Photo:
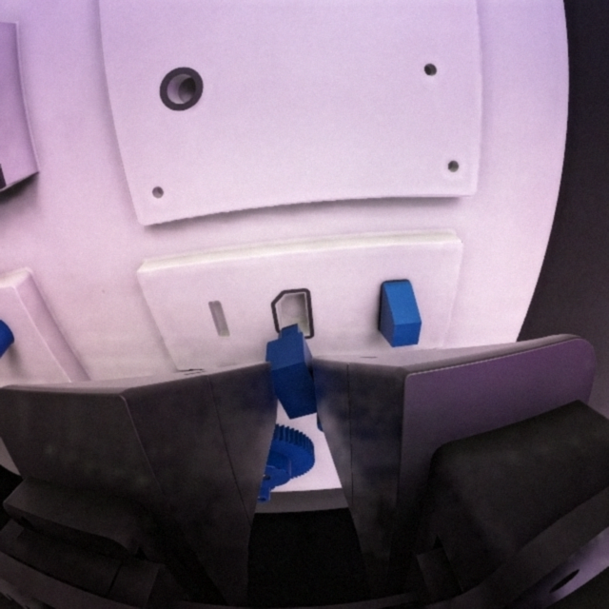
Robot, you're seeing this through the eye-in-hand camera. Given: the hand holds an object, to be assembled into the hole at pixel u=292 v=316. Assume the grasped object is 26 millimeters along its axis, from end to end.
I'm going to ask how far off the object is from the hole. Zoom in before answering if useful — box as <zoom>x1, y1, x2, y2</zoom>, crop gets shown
<zoom>160, 220, 370, 430</zoom>
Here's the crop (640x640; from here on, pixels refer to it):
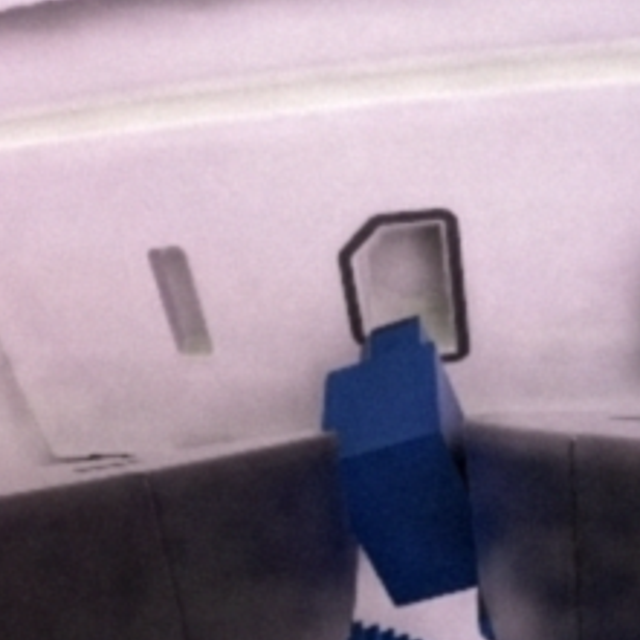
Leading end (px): (410, 380)
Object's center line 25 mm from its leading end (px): (415, 520)
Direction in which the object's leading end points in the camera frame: [-0.05, -0.45, 0.89]
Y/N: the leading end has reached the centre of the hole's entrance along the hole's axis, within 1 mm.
No
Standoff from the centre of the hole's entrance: 4.3 mm
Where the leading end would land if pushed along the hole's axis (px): (410, 356)
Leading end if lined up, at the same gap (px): (404, 315)
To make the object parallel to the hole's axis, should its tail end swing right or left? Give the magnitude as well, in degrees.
Left, 1°
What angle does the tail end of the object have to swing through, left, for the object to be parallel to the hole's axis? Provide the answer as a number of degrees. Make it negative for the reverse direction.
1
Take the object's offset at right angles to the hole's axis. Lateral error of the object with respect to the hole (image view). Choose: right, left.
Right
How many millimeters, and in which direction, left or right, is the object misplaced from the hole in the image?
0.7 mm, right
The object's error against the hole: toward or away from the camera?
Away
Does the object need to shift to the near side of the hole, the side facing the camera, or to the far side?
near
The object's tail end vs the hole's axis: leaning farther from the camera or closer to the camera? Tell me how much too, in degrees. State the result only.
Closer, 8°
